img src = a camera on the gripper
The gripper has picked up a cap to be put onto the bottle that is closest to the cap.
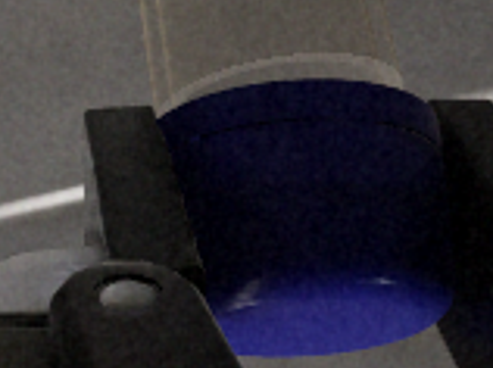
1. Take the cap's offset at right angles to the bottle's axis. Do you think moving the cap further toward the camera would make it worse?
No
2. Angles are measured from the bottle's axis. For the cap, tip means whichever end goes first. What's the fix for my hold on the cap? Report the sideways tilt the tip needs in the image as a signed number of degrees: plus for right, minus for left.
-4°
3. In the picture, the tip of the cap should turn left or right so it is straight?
left
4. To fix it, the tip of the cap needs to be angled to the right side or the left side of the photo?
It needs to be angled to the left side.
